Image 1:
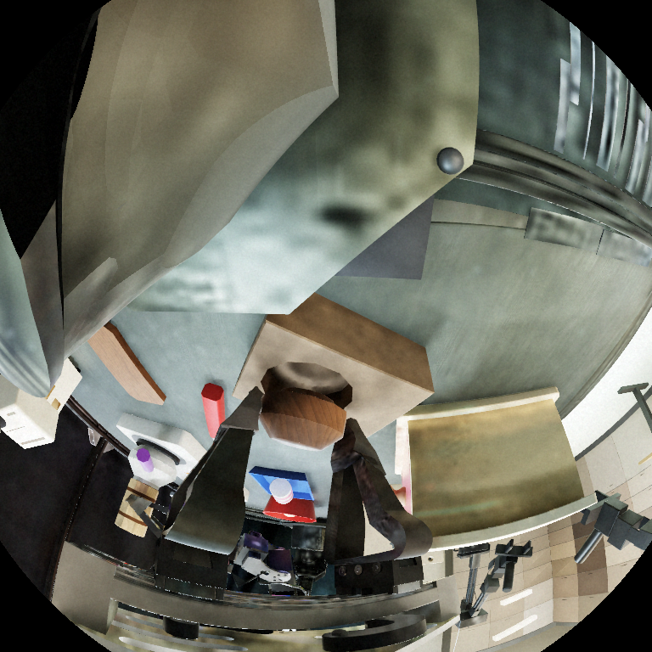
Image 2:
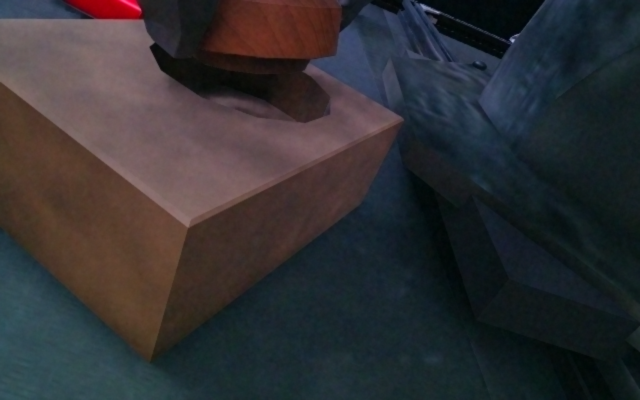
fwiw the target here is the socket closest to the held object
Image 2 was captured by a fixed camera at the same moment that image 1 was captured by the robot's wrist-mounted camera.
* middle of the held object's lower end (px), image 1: x=307, y=398
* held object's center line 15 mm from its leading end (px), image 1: x=300, y=425

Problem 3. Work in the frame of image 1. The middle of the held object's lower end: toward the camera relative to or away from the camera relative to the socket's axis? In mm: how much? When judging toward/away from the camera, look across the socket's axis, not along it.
0.4 mm toward

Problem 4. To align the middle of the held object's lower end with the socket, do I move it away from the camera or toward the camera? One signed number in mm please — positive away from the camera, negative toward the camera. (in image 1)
+0.4
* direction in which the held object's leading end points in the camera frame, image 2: [-0.12, 0.89, 0.44]

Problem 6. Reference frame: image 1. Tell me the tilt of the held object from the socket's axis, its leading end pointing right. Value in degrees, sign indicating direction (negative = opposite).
+4

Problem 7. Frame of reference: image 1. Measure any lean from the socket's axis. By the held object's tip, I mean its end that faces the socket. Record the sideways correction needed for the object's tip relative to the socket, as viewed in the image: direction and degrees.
Left, 4°
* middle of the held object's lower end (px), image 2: x=251, y=62
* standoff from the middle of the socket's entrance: 3.8 mm
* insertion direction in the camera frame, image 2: [-0.36, 0.78, 0.51]
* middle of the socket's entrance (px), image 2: x=246, y=74
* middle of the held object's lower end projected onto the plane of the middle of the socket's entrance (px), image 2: x=247, y=75
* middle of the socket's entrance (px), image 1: x=306, y=392

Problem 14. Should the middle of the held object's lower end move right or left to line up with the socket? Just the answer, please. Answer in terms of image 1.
left

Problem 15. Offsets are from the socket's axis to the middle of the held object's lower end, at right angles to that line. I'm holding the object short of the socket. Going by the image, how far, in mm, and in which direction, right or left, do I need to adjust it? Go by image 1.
0.8 mm, left
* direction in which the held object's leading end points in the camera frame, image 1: [0.20, -0.81, 0.55]
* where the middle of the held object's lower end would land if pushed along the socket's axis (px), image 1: x=308, y=392
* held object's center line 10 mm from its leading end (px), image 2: x=253, y=21

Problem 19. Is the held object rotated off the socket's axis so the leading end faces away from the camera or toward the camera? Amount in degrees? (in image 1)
15° toward

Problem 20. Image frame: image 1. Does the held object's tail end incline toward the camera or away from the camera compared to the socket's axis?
away
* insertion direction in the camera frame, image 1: [0.10, -0.66, 0.75]
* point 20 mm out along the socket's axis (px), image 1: x=300, y=425

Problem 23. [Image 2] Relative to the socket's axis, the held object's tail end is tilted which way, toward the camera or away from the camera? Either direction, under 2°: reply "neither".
away
